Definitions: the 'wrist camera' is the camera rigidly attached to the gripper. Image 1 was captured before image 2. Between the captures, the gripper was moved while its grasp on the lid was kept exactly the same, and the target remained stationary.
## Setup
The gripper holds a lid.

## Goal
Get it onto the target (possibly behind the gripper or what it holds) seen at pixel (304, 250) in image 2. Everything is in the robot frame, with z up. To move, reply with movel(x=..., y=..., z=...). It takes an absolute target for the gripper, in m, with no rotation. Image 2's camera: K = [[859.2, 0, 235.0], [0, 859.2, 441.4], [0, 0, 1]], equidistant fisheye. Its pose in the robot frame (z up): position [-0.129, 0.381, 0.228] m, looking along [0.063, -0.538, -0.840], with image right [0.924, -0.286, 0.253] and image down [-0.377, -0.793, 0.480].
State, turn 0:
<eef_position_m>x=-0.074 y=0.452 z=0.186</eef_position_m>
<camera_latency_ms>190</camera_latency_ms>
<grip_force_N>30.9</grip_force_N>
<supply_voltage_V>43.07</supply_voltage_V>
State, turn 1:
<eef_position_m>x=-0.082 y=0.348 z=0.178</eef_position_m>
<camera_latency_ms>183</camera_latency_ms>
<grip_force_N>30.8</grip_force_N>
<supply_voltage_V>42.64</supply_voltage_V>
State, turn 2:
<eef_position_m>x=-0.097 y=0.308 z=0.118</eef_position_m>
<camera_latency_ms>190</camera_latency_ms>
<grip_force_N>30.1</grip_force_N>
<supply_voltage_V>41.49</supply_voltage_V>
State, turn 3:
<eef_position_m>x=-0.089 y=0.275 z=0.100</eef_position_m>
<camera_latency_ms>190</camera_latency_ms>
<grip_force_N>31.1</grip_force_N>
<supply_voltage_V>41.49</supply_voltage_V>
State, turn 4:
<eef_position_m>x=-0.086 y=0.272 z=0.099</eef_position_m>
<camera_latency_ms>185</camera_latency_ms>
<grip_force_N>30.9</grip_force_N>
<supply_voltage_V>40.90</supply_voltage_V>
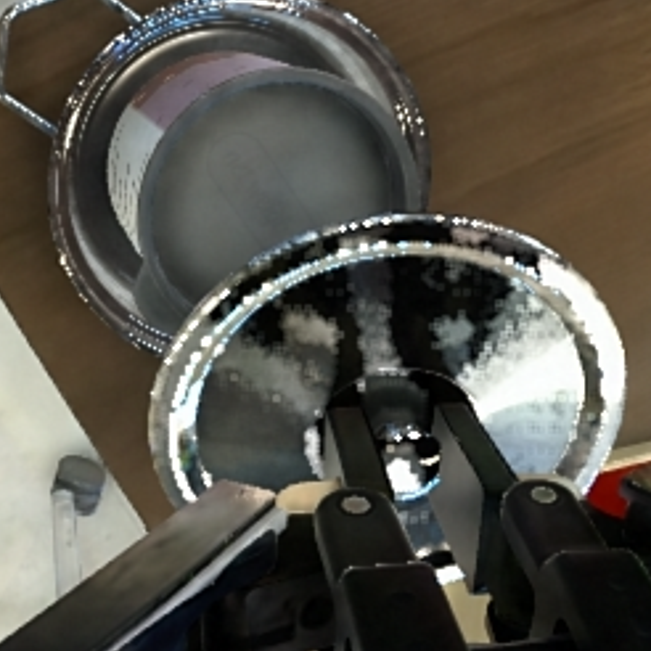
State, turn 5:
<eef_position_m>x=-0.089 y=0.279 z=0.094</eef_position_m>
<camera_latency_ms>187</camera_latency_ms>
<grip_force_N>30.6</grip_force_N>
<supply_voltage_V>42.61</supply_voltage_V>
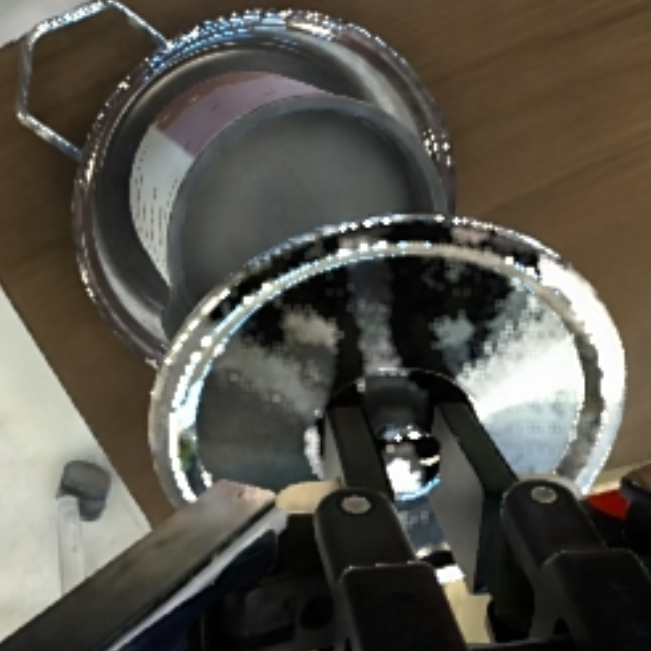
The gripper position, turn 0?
x=-0.074 y=0.452 z=0.186
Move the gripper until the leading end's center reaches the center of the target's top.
movel(x=-0.090, y=0.309, z=0.063)
